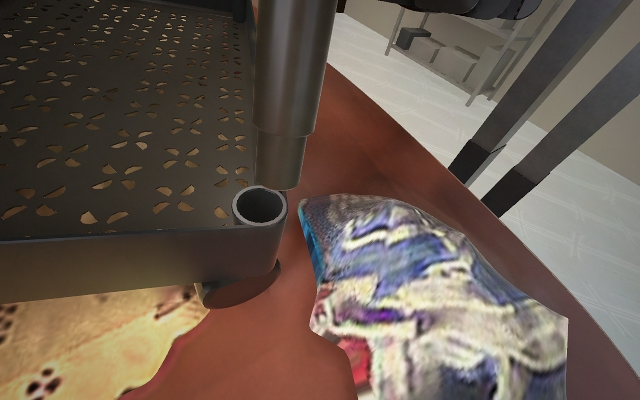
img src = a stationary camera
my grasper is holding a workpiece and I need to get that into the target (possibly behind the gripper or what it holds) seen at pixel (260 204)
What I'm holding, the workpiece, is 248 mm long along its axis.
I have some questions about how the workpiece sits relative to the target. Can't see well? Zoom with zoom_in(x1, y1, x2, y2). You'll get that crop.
zoom_in(140, 20, 350, 230)
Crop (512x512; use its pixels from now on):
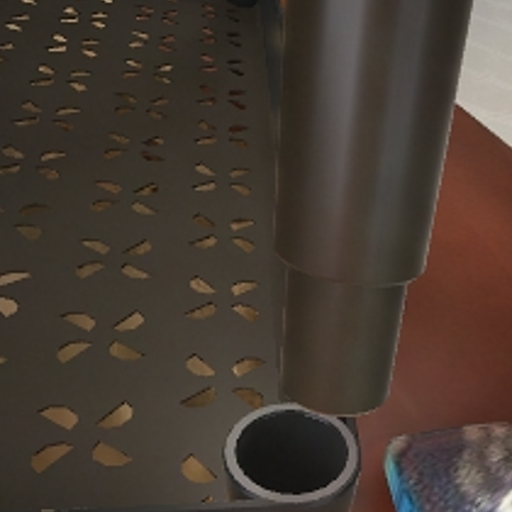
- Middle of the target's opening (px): (293, 450)
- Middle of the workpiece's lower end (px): (334, 389)
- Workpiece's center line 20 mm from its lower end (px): (353, 232)
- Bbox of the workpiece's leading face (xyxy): [279, 363, 387, 418]
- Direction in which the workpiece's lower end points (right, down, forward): [-0.19, 0.82, 0.54]
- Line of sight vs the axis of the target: 40°
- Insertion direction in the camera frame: [-0.21, 0.66, 0.73]
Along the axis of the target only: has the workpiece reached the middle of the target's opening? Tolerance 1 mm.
No
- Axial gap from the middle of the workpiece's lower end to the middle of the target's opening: 9.6 mm
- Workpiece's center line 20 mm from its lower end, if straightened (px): (351, 252)
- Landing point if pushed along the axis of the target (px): (328, 439)
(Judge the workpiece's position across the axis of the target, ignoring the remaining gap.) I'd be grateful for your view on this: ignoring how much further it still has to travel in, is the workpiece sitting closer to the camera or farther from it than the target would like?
farther
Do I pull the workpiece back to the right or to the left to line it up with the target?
left
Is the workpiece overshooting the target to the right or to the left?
right
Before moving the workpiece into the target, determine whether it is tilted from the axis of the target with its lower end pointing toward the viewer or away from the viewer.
Toward
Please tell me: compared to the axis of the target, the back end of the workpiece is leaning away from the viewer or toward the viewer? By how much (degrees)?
Away, 14°
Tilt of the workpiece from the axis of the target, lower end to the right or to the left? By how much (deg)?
0°
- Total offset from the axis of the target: 5.2 mm
